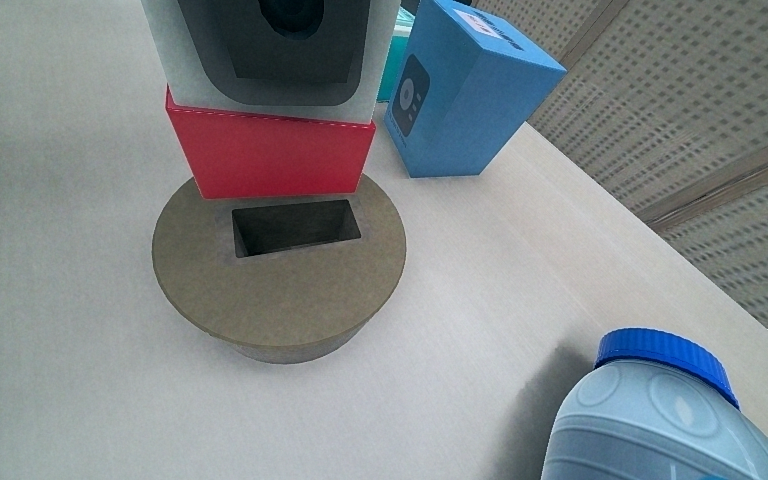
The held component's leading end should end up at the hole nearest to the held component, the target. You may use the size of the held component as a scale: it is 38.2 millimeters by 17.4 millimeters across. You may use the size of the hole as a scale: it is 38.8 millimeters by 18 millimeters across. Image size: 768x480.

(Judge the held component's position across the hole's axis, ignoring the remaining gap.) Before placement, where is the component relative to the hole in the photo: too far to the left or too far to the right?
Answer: It's too far to the left.

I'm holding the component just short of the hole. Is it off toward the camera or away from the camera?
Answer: It's off away from the camera.

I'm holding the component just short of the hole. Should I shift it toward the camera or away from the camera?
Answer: I should shift it toward the camera.

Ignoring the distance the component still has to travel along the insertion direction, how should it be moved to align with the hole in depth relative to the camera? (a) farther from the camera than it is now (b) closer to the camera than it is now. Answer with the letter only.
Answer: b

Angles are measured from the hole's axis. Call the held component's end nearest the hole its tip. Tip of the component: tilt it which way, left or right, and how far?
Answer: 2° to the right
